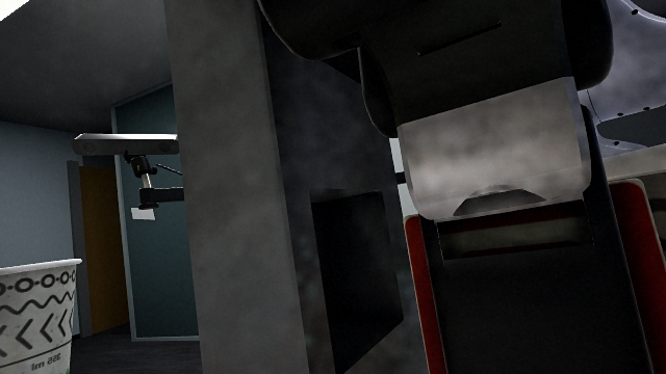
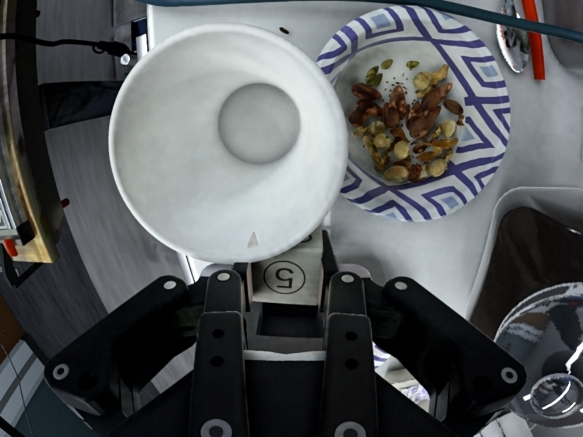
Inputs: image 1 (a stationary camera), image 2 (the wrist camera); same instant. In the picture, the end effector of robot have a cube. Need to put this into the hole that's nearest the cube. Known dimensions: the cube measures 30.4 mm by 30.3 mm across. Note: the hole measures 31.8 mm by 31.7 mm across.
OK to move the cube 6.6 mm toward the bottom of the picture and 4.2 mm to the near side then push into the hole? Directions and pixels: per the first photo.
No. That move goes the wrong way. Twist the cube 2.8° counterclockwise, as seen from its tail end. Move the cube 6.6 mm toward the top of the picture and 4.2 mm to the near side. Then push it straight in.
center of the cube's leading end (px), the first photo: (440, 294)
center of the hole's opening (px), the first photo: (364, 264)
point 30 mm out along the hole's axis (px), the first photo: (527, 251)
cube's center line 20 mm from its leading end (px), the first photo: (563, 288)
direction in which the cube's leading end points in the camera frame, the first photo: [-0.85, 0.20, 0.49]
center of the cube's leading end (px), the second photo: (286, 283)
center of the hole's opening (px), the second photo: (290, 313)
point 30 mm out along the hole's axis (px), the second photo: (293, 265)
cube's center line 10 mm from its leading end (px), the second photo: (286, 267)
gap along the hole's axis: 13.8 mm
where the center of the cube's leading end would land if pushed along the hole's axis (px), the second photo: (285, 304)
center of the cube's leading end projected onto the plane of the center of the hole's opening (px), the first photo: (375, 296)
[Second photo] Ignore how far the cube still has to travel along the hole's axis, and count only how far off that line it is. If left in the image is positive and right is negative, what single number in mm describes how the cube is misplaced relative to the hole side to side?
+3.0 mm
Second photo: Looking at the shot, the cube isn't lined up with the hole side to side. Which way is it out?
Left
